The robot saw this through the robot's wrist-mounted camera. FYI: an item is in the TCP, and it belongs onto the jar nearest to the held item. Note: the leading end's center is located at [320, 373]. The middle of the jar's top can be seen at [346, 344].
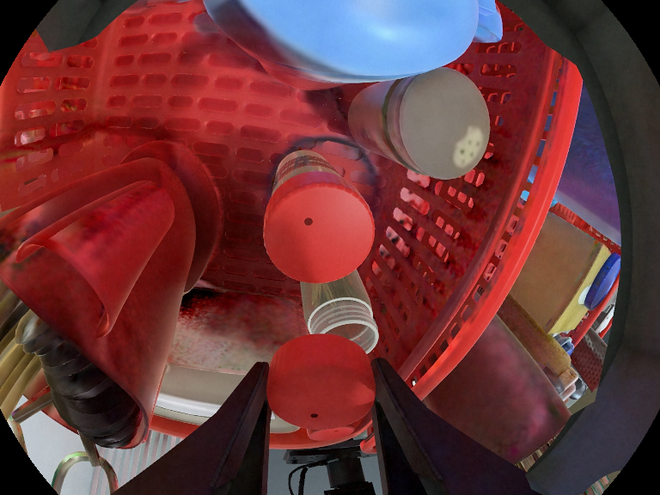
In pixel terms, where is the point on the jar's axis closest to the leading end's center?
[356, 379]
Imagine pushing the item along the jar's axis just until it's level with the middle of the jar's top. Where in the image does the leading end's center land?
[314, 335]
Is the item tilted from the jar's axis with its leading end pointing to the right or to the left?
Right
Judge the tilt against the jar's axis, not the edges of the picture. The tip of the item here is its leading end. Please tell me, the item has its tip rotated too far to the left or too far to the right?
Too far to the right.
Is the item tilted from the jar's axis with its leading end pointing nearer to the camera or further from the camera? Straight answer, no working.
Further
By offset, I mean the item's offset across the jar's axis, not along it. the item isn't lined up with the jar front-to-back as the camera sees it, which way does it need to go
back, away from the camera
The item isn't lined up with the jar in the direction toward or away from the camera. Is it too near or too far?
Too near
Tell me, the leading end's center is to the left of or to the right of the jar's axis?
Left
